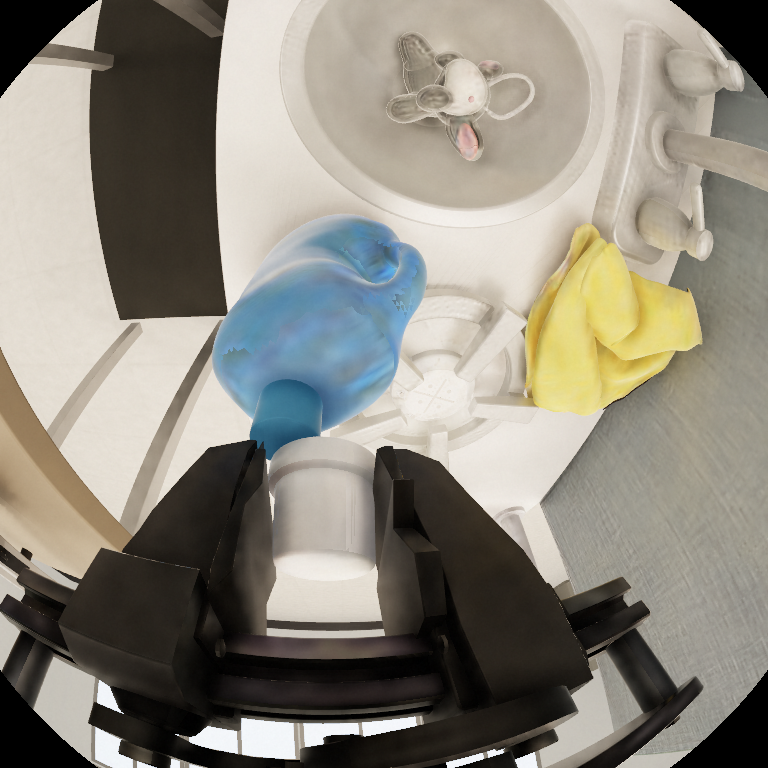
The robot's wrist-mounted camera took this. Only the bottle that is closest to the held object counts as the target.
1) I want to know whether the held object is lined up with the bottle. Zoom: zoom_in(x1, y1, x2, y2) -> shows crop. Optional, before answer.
zoom_in(160, 390, 430, 660)
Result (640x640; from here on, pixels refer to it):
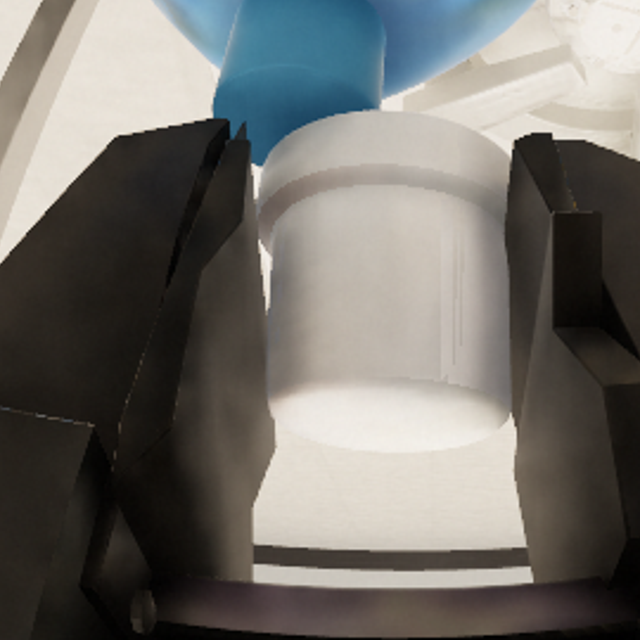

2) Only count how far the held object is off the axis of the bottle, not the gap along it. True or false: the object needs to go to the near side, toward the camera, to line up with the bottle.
True

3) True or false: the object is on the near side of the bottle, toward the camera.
False

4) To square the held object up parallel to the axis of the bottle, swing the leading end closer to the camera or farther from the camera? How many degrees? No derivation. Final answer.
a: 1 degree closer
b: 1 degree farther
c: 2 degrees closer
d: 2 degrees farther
d

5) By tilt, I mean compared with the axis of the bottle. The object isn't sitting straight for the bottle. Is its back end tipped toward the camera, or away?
Away

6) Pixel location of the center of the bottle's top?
(294, 127)

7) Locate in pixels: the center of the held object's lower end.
(392, 191)

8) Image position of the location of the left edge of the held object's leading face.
(261, 177)

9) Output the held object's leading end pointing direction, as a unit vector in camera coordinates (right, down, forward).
[-0.08, -0.65, 0.75]

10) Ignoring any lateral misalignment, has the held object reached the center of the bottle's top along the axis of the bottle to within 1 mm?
Yes

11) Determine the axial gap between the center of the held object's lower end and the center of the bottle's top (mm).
0.5 mm

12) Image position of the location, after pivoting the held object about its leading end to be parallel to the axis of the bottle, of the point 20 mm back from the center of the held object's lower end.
(389, 382)
